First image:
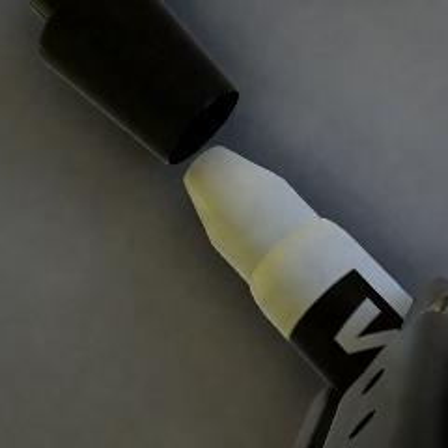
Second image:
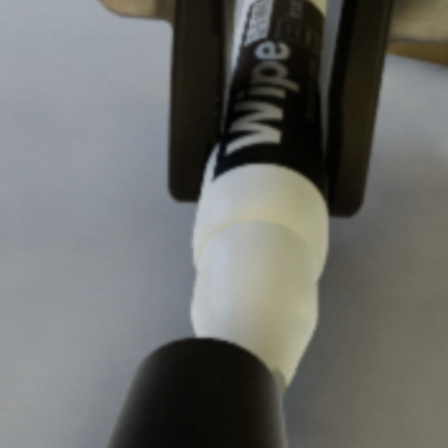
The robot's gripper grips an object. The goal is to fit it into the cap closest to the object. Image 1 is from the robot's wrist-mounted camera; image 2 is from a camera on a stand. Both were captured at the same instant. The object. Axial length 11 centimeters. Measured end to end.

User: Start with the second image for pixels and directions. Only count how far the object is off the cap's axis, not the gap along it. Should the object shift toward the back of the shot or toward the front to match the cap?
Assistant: Toward the front
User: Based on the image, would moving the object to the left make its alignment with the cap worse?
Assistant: No
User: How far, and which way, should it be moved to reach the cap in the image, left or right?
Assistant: 4.3 mm left
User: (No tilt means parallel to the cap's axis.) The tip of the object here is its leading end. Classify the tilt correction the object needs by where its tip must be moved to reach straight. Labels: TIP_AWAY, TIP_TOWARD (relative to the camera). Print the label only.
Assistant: TIP_TOWARD
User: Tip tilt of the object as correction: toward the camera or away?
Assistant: As correction, the tip should be tilted 10° toward the camera.
